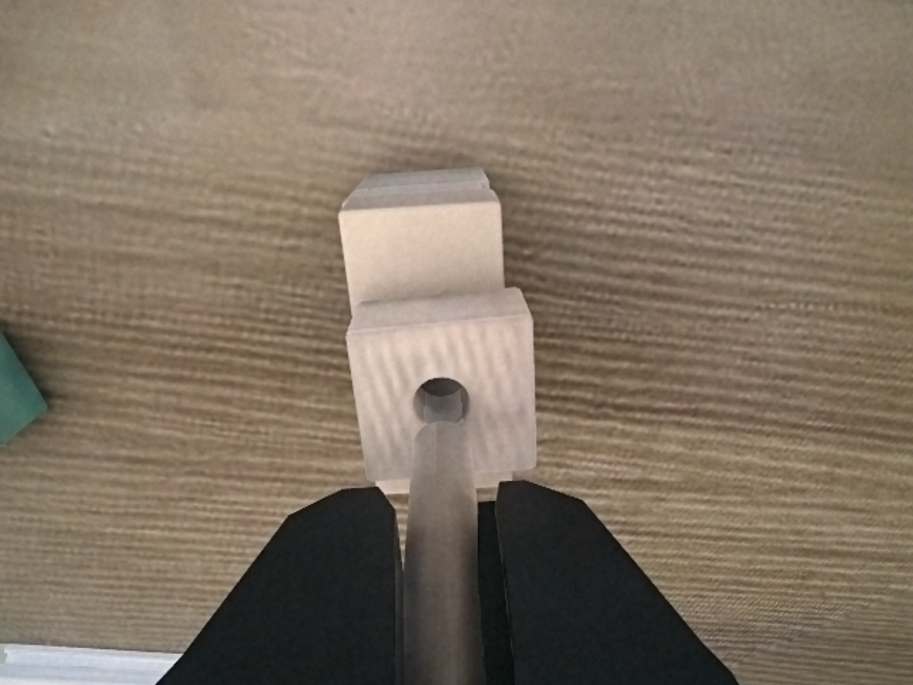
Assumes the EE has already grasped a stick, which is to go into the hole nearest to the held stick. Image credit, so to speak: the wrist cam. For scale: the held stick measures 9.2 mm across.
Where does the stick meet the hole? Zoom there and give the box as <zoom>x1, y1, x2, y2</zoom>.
<zoom>350, 350, 600, 600</zoom>
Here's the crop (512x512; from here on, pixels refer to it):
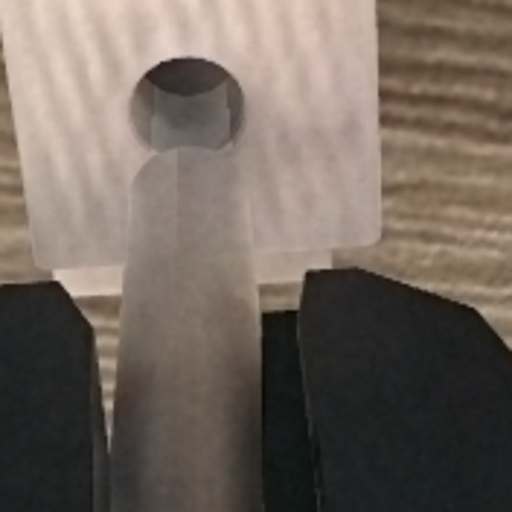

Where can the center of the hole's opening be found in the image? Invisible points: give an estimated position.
(187,113)

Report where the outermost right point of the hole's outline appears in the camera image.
(246,112)

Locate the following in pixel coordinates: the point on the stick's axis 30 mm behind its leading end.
(191,479)

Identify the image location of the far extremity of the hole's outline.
(188,165)

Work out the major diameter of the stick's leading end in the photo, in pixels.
120 px

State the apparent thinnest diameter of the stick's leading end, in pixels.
104 px

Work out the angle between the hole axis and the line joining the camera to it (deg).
27 deg

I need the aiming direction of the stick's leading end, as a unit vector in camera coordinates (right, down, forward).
[-0.02, -0.37, 0.93]

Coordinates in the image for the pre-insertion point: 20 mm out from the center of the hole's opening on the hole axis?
(188,247)

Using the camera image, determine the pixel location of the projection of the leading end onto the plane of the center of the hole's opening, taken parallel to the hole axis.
(189,139)

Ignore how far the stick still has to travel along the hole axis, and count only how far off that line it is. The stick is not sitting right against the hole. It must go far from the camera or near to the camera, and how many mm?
Near to the camera, by 2.4 mm.

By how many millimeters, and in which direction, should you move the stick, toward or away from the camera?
2.4 mm toward the camera

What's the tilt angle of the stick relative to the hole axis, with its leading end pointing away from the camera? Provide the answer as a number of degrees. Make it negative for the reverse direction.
0
